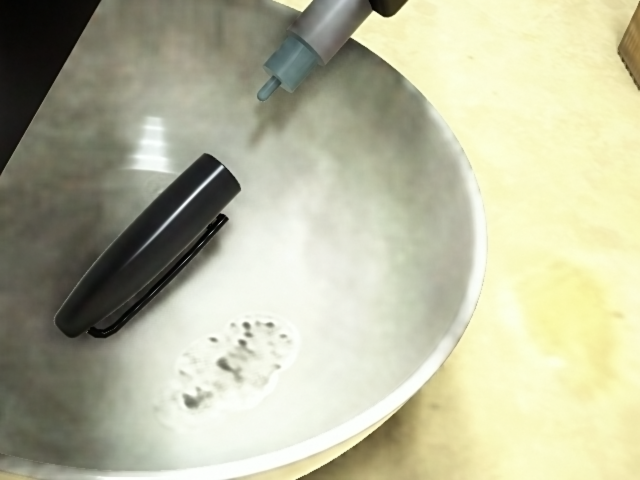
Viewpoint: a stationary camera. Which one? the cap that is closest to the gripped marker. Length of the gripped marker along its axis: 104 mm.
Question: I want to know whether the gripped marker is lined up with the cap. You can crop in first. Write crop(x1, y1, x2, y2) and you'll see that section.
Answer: crop(130, 0, 400, 270)
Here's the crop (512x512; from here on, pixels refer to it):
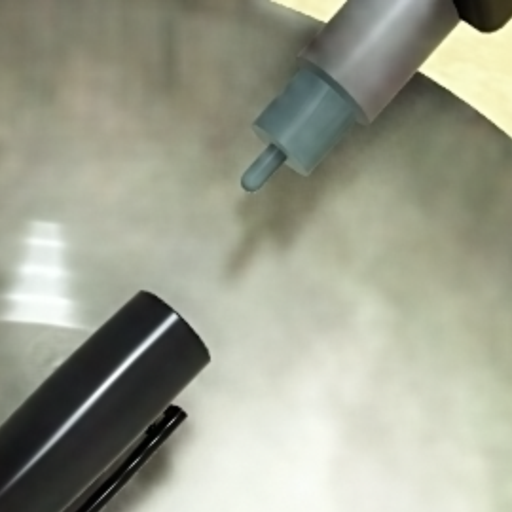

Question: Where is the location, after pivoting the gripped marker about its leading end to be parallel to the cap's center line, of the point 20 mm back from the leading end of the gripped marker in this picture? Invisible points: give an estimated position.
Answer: [352, 83]

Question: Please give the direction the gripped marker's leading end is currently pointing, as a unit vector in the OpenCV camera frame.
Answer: [-0.66, 0.75, -0.06]

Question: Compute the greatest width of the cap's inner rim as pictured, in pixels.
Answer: 88

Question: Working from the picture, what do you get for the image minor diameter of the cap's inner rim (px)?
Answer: 18

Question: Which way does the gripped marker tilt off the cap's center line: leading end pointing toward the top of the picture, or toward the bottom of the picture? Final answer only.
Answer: Down

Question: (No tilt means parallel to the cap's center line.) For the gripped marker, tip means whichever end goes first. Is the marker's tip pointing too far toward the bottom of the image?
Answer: Yes

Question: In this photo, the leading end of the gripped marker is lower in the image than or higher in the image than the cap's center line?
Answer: Higher

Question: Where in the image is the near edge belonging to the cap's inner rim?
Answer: [183, 319]

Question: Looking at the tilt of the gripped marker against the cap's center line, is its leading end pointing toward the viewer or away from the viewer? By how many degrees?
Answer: 9.0° away

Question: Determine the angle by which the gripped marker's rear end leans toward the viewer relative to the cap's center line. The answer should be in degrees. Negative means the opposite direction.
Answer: 9.0

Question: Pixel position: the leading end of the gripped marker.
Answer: [244, 189]

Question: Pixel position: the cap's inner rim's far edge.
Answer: [169, 331]

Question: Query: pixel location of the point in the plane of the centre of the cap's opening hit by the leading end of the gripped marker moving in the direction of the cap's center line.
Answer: [140, 292]
